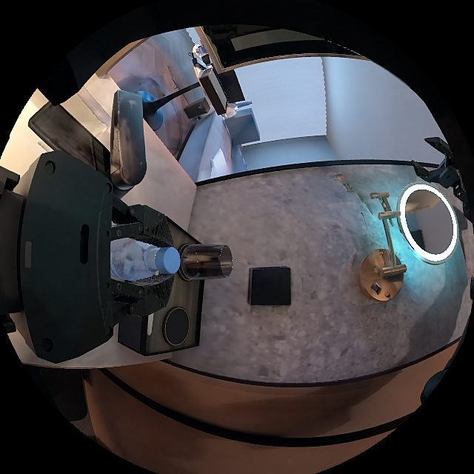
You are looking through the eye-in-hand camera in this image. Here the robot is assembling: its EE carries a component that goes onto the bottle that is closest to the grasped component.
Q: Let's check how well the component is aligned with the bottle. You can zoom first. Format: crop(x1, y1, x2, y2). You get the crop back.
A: crop(120, 230, 220, 330)
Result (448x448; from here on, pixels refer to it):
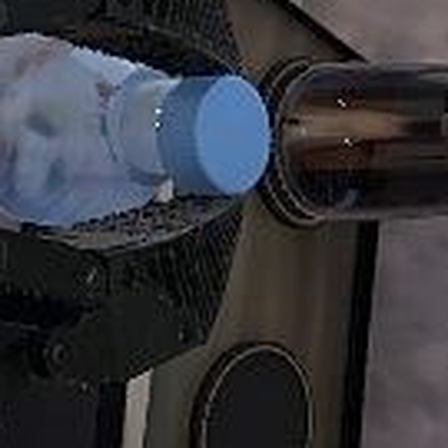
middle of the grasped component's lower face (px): (196, 135)
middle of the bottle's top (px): (178, 126)
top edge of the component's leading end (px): (195, 77)
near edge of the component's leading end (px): (155, 136)
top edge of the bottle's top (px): (177, 78)
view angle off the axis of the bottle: 45°
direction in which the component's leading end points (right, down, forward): [-0.95, 0.08, 0.31]
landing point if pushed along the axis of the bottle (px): (178, 136)

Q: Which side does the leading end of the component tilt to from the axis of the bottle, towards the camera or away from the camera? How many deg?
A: 0°

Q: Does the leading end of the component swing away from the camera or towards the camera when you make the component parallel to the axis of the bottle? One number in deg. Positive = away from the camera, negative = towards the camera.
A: 0

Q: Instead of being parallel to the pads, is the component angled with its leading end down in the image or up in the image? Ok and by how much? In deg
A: 0°
